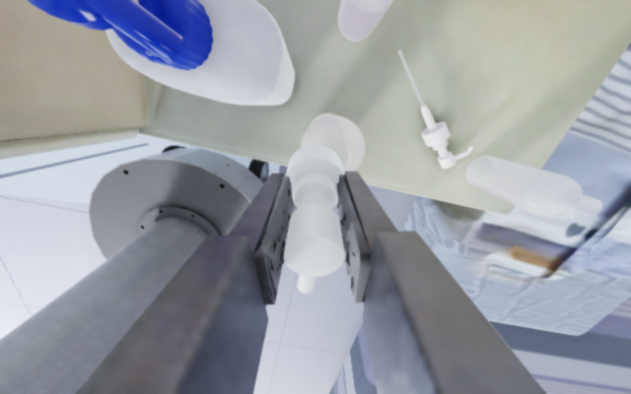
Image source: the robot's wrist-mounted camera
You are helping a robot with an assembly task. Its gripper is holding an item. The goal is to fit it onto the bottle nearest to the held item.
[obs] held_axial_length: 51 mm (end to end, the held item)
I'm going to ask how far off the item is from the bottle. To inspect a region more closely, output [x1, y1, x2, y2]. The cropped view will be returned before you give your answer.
[220, 110, 440, 330]
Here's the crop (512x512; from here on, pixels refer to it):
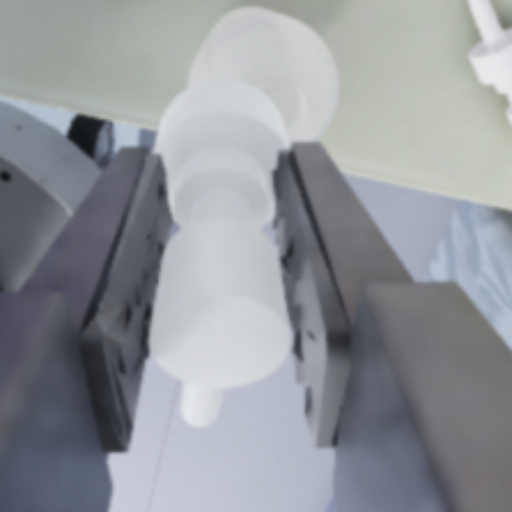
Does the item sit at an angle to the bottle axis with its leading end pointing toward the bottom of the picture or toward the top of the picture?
up
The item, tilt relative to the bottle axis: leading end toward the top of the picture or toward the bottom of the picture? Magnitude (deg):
12° up
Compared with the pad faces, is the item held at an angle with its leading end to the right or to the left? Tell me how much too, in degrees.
1° right
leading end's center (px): (222, 138)
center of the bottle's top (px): (265, 102)
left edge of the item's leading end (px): (159, 138)
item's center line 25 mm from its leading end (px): (219, 215)
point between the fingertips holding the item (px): (221, 193)
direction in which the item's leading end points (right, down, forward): [0.01, -0.59, 0.81]
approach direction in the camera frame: [0.02, -0.40, 0.92]
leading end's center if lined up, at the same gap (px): (279, 143)
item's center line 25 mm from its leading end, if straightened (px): (219, 185)
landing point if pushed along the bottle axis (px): (224, 99)
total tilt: 12°
